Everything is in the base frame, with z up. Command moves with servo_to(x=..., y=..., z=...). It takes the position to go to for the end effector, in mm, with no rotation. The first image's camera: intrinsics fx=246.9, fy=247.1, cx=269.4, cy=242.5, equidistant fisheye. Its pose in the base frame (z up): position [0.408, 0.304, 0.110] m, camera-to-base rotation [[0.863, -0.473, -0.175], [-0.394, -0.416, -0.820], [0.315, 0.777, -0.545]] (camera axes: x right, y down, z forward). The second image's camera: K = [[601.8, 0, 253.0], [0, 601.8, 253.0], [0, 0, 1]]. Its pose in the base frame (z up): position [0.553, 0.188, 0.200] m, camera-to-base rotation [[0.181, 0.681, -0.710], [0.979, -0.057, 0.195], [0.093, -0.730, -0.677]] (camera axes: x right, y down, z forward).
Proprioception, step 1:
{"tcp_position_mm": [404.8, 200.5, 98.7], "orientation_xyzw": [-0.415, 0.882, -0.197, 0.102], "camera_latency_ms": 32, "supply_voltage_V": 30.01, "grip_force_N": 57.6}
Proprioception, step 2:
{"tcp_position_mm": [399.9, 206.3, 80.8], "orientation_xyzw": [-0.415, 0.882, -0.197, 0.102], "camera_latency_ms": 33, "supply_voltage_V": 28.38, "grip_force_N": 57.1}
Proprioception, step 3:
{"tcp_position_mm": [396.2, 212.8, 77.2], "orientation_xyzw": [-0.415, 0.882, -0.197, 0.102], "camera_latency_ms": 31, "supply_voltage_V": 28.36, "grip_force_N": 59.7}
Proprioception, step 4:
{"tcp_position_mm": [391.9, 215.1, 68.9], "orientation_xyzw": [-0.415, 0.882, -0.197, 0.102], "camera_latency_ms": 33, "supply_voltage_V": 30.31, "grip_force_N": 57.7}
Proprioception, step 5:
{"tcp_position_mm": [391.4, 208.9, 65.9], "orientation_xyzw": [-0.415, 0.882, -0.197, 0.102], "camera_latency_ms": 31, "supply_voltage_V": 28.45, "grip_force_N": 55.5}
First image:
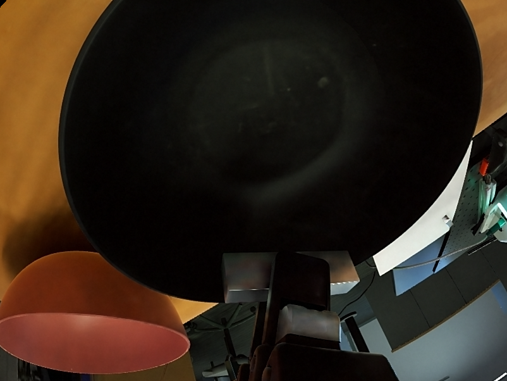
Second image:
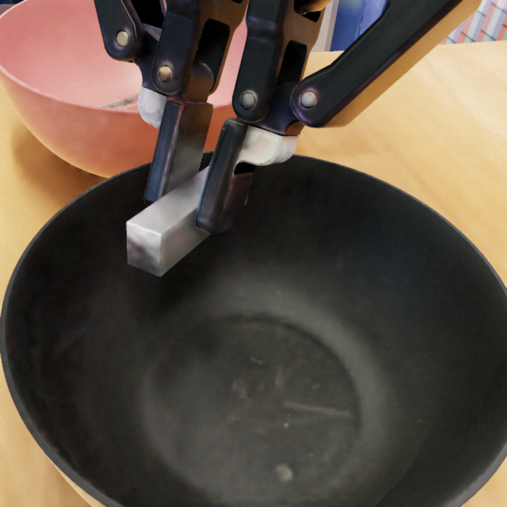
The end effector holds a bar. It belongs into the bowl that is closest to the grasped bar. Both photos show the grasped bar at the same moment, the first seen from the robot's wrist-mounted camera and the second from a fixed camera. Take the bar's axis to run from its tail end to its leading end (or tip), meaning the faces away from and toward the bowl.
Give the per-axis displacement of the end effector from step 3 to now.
[-4.8, -3.9, -11.3]
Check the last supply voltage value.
28.45 V
